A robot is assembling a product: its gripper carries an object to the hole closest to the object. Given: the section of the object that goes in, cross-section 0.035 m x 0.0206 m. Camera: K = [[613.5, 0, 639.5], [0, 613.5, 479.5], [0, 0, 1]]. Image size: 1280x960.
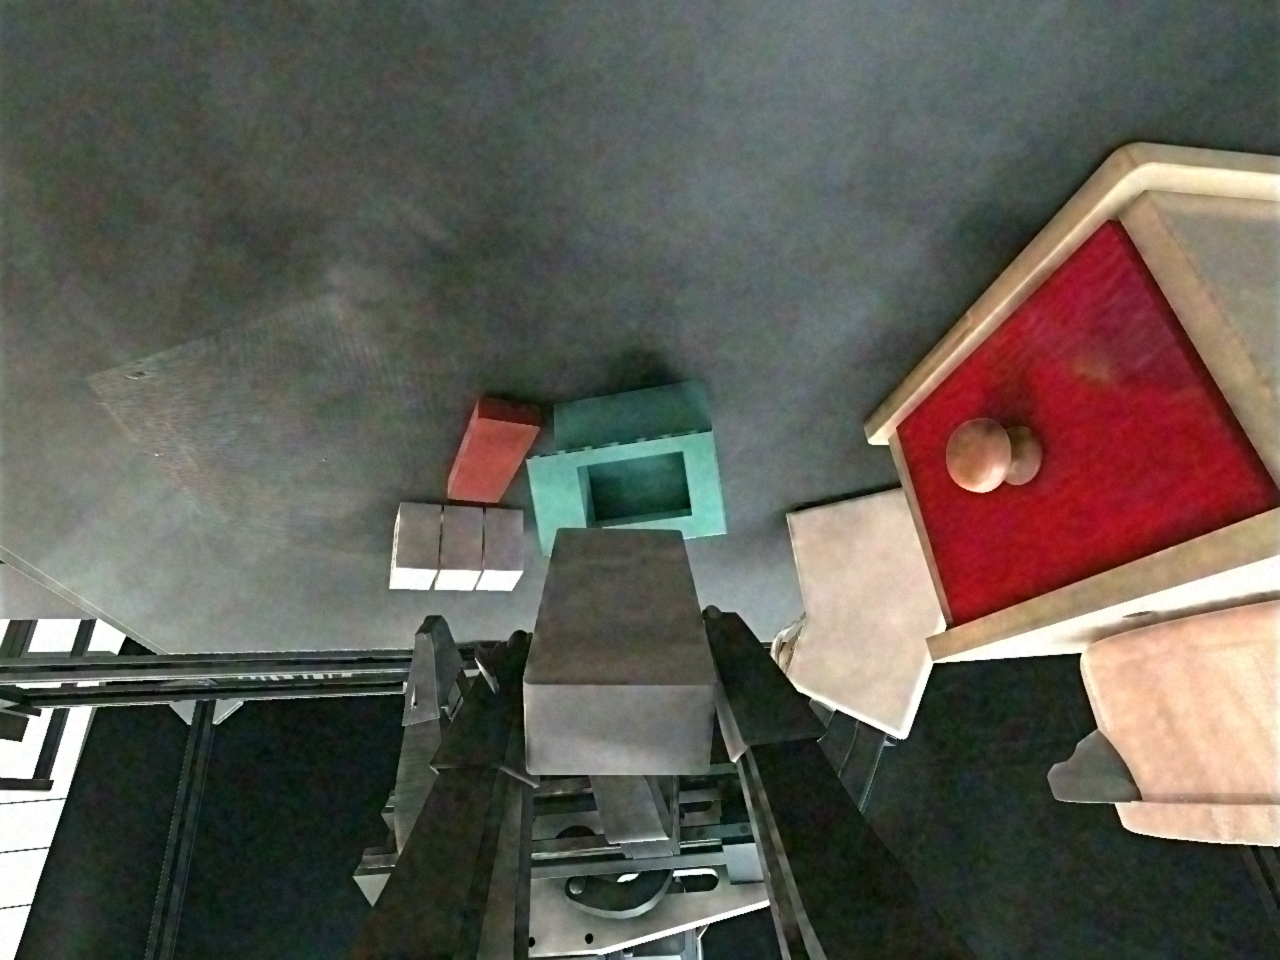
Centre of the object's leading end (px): (618, 561)
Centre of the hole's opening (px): (634, 490)
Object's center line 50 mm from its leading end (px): (619, 669)
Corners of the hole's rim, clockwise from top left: (576, 466), (682, 451), (692, 515), (586, 529)
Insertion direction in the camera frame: [0.12, -0.11, 0.99]
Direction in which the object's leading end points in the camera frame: [-0.03, -0.33, 0.94]
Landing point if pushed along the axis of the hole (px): (631, 540)
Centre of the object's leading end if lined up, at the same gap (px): (621, 503)
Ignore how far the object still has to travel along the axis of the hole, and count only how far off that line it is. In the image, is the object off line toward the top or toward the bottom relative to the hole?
Toward the bottom
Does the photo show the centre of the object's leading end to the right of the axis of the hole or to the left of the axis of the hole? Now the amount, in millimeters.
Left, 0.8 mm
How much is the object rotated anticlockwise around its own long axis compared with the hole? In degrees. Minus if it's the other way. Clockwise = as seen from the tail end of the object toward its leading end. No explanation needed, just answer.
-11.4
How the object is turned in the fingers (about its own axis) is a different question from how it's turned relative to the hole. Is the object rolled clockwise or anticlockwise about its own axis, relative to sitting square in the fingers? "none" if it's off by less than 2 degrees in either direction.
Clockwise
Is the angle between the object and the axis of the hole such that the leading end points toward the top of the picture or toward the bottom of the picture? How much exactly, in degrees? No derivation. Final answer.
Up, 13.3 degrees
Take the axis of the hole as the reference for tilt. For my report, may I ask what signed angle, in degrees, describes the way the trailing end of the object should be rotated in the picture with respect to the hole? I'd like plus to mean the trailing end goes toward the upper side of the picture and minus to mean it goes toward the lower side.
+13.3°
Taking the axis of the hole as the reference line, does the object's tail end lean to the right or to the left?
Right
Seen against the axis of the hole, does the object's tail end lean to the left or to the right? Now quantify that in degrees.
Right, 8.5 degrees
